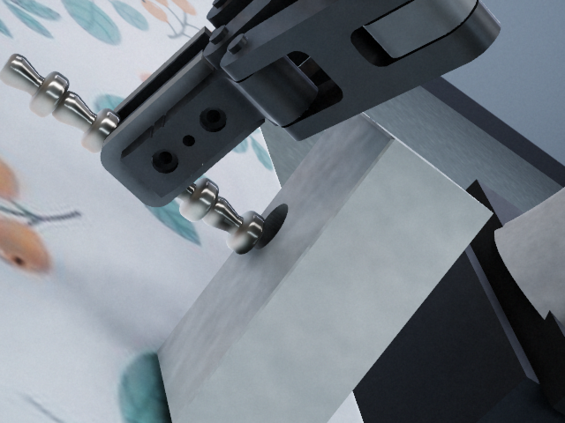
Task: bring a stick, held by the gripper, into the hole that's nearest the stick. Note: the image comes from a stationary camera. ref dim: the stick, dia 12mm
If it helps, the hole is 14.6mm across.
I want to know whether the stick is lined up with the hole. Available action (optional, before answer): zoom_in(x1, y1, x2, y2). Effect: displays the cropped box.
zoom_in(170, 140, 350, 320)
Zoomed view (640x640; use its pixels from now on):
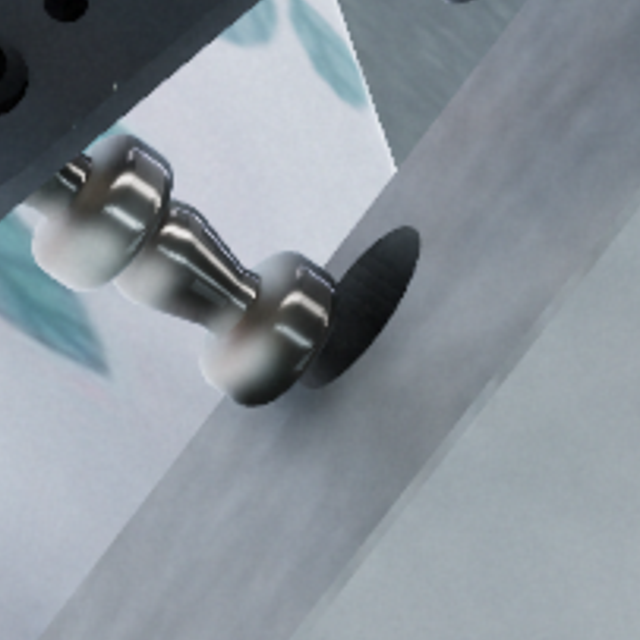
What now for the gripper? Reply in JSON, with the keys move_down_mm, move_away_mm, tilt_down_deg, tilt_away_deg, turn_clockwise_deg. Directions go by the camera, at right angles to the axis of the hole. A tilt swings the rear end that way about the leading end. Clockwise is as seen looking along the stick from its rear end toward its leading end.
{"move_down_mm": -5.1, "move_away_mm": -1.6, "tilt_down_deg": 1, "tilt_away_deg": 0, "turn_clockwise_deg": 0}
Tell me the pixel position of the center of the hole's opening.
[358, 307]
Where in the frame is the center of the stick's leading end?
[299, 349]
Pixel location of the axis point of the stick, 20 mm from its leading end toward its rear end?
[87, 201]
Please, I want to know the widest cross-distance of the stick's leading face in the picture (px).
157 px
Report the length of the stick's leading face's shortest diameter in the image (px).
49 px
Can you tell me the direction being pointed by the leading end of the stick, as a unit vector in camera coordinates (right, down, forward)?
[0.77, 0.55, 0.32]
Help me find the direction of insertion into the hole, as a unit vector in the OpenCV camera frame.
[0.77, 0.54, 0.33]
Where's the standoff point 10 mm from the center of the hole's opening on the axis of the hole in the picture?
[253, 235]
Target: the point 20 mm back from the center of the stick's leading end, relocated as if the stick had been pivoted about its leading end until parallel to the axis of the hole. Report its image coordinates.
[85, 204]
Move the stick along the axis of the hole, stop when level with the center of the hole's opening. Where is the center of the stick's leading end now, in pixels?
[314, 359]
